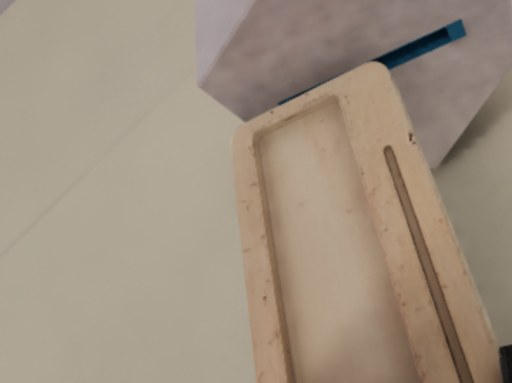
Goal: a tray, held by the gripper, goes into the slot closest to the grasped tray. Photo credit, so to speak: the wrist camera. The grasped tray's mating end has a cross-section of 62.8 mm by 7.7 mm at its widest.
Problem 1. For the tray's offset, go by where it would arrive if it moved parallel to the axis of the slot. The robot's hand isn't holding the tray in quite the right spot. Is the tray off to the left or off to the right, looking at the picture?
It's off to the left.
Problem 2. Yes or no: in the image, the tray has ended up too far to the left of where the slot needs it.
Yes
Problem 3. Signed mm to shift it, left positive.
-24.8 mm
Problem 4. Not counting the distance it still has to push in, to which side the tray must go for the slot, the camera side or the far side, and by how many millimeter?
To the far side, 5.1 mm.
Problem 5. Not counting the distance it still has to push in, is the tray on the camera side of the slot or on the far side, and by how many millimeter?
On the camera side, 5.1 mm.
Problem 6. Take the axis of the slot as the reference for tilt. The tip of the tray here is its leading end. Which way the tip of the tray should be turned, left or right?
It should be turned to the right.
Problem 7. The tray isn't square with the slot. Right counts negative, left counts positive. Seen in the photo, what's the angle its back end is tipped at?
-2°
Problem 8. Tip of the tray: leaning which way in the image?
Left
